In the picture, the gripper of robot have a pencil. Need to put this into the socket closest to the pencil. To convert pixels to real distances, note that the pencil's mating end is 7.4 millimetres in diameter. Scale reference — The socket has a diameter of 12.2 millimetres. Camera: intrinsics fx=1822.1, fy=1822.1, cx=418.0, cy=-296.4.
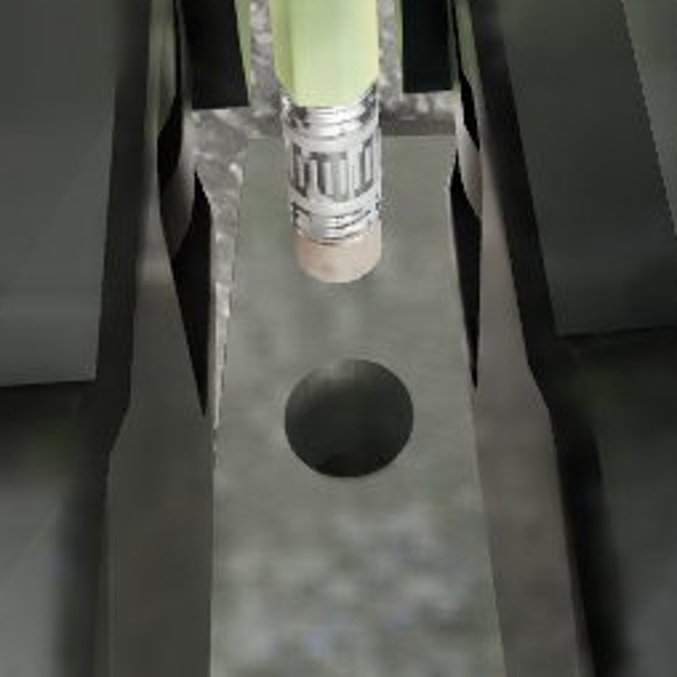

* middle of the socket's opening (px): (349,416)
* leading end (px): (338,251)
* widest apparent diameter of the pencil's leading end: 86 px
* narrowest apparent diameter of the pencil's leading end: 68 px
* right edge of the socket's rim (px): (413,409)
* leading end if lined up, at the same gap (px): (330,182)
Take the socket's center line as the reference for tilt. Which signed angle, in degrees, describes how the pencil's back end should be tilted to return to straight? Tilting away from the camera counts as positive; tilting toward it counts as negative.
-4°
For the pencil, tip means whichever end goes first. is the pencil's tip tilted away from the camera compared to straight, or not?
no
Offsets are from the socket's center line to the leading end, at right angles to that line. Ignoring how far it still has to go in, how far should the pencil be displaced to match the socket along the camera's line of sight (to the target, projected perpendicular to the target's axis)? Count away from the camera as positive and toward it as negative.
+7 mm
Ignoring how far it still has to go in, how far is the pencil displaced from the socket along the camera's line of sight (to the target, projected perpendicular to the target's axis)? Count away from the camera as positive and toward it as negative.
-7 mm
